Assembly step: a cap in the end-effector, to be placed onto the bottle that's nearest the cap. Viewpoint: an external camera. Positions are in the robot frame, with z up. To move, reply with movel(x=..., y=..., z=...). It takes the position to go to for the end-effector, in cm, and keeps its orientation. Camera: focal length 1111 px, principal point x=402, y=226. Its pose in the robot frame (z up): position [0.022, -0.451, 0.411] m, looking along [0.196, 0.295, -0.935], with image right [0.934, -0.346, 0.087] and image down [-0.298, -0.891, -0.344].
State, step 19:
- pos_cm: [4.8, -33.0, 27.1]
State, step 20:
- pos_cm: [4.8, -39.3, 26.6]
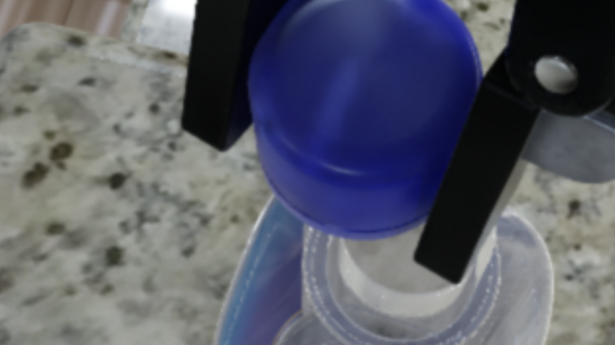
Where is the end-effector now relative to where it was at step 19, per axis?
[0.0, -6.3, -0.5]
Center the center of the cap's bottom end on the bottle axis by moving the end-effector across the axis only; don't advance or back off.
movel(x=5.2, y=-40.4, z=26.6)
